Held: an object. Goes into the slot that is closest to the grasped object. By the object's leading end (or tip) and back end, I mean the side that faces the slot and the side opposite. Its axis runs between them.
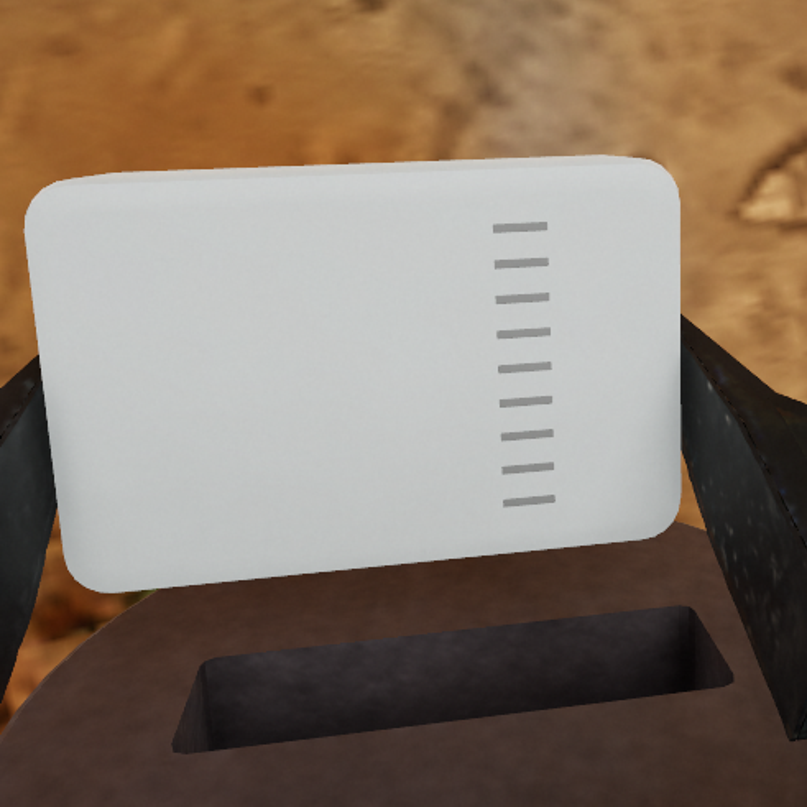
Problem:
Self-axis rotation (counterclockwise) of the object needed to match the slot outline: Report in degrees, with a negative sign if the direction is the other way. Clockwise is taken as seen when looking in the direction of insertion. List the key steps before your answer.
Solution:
Across its leading end, its midline runs from [106, 563] to [648, 510]
Matched to the slot, that would run from [108, 560] to [650, 512]
So it's rolled about 1° counterclockwise
Answer: -1
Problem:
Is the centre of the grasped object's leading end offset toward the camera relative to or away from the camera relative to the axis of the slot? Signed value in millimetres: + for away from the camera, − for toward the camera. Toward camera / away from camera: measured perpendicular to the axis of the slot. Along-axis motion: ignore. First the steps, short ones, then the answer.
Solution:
Leading end at [389, 535], slot at [459, 671]
Gap along the axis ≈ 26.1 mm
Pushed straight in, it lands at [401, 703]
Its miss has a component of 24.3 px toward the camera
Scale that way ≈ 4.01 px/mm
Offset = 24.3 / 4.01 = 6.1 mm
Answer: -6.1
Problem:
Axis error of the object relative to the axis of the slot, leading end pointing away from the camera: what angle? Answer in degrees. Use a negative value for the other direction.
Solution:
-1
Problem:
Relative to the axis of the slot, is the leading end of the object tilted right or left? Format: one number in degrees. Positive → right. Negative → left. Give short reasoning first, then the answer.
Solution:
Leading end at [389, 535]
50 mm back along its center line: [368, 180]
If it were straight, that would be at [364, 181]
The difference has a component of 3.6 px right
At about 7.67 px/mm, that's 3.6 / 7.67 = 0.5 mm
Its back end leans asin(0.5 / 50) = 1° that way, so its leading end points left
Answer: -1
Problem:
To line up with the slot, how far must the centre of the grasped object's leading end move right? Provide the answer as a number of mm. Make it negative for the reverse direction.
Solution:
9.0
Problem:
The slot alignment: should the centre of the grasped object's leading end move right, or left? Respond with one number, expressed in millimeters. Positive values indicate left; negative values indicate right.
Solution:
-9.0
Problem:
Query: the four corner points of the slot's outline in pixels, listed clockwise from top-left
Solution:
[202, 658], [690, 604], [740, 685], [166, 757]
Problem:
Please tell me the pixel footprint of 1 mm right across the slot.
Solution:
6.5
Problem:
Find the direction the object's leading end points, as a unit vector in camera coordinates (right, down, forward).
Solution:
[0.03, 0.99, 0.16]
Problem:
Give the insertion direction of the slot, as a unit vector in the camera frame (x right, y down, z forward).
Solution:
[0.04, 0.98, 0.17]
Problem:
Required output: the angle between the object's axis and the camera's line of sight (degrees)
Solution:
66°
